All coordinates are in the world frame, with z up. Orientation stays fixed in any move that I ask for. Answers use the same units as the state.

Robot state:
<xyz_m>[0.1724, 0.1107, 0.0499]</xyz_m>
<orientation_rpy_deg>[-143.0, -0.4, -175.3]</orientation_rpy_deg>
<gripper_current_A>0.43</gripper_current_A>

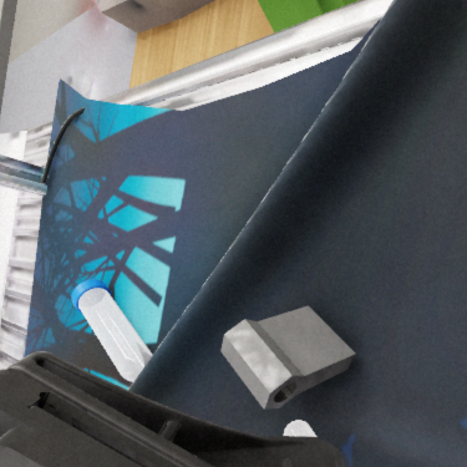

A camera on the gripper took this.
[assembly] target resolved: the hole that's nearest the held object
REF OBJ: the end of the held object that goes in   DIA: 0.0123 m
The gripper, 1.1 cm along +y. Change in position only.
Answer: [0.0000, 0.0110, 0.0000]
